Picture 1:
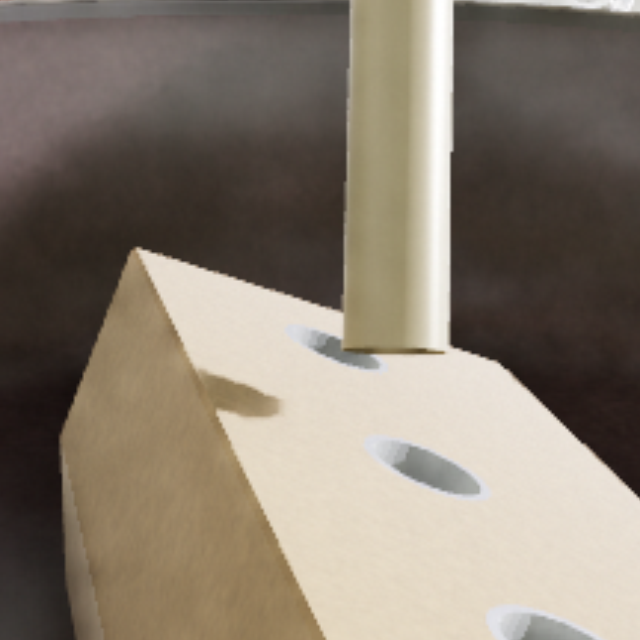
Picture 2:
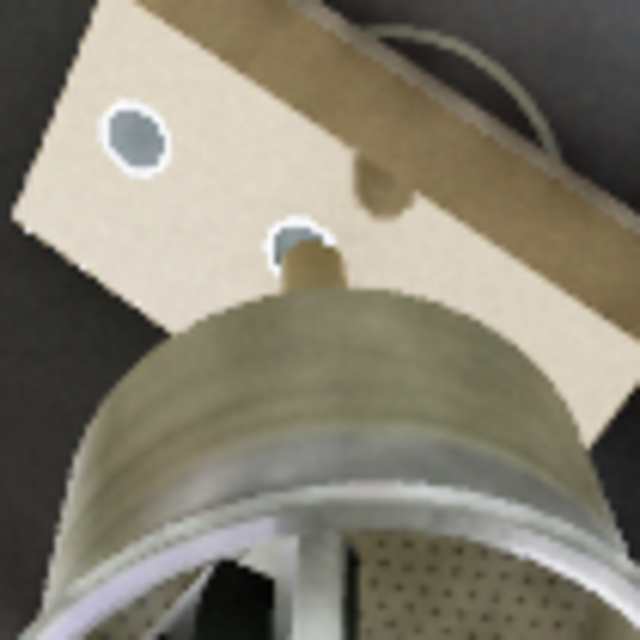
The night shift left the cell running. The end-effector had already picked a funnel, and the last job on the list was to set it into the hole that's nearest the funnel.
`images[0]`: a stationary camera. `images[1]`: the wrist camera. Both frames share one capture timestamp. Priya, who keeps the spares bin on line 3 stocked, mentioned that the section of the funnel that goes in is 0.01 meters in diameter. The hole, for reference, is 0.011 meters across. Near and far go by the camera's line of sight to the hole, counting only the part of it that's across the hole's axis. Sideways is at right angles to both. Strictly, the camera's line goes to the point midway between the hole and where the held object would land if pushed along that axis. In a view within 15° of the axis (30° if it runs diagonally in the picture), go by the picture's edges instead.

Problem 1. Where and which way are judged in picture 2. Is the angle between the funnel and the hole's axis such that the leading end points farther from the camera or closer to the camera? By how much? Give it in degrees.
farther, 18 deg
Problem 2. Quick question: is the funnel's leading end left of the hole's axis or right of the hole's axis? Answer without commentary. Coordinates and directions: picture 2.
right
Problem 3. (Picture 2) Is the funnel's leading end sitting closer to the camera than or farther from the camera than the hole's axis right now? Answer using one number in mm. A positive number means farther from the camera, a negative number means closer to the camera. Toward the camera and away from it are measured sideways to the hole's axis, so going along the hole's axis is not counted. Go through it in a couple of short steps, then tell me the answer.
Picture 2: leading end at (312, 269), hole at (302, 255)
Picture 1: leading end at (394, 351), hole at (426, 467)
Let g be the gap along the axis, d the offset away from picture 2's camera, and s the offset to the right in picture 2
s ≈ 2.4 mm
In picture 2 it looks 0.5 mm out along the axis: 0.63 g + 0.78 d - 0.01 s = 0.5
In picture 1 it looks 8.7 mm out along the axis: 0.96 g + 0.08 d + 0.26 s = 8.7
Solving: g = 9.0 mm, d = -6.6 mm
Answer: -6.6
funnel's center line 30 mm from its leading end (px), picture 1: (401, 42)
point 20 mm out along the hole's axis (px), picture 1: (507, 271)
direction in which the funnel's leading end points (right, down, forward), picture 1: [-0.02, 0.98, -0.19]
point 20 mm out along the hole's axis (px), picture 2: (245, 320)
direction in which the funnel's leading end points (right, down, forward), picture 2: [-0.06, -0.31, 0.95]
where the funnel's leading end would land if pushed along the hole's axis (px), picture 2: (336, 241)
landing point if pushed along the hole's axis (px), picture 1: (360, 436)
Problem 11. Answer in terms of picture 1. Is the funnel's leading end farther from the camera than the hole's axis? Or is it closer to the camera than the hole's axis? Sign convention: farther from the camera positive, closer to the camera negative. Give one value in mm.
0.7
